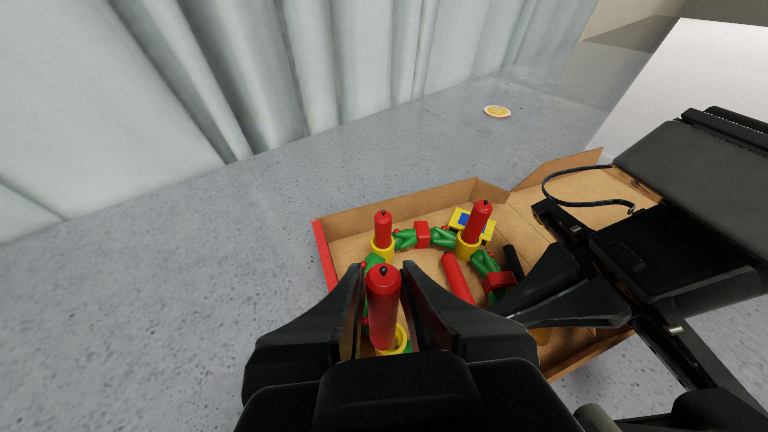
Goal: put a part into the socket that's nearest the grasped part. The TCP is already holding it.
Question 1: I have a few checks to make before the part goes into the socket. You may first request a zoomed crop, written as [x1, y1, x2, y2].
[340, 300, 440, 400]
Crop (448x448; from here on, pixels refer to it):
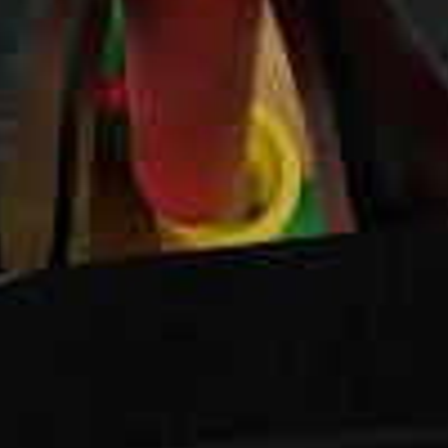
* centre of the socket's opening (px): (226, 168)
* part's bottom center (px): (189, 186)
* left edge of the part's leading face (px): (148, 185)
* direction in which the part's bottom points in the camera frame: [-0.01, 0.73, 0.68]
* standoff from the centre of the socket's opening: 16.6 mm
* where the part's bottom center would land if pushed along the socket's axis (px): (188, 215)

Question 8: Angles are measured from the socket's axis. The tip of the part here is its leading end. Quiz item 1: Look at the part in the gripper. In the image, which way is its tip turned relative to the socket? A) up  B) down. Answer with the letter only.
B

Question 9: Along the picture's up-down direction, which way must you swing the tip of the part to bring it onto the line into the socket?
Upward

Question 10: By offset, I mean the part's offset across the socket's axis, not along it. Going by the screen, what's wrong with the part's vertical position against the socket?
It's low
